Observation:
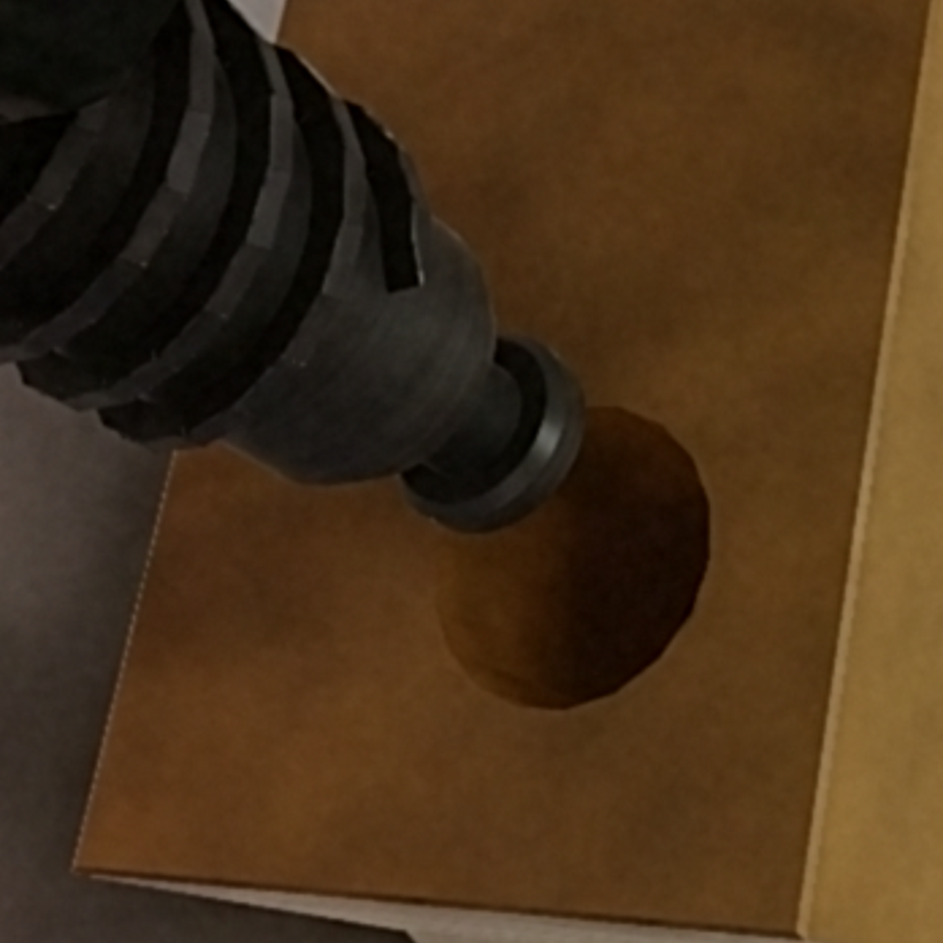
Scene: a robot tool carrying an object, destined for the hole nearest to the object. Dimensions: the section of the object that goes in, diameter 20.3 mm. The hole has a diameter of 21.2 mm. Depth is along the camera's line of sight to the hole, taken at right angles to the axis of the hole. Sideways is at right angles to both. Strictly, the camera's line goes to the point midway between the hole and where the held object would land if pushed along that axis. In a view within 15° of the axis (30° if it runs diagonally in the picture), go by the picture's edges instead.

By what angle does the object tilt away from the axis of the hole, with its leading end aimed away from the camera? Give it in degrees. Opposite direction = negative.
-6
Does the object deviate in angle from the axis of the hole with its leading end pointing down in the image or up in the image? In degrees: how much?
down, 3°
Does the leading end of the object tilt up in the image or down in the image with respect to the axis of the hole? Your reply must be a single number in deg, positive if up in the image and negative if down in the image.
-3
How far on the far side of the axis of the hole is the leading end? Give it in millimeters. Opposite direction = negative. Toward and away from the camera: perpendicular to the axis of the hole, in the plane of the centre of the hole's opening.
-4.6
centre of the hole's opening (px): [569, 554]
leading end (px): [507, 444]
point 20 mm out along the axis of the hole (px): [385, 464]
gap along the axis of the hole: 17.0 mm
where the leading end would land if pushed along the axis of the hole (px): [651, 523]
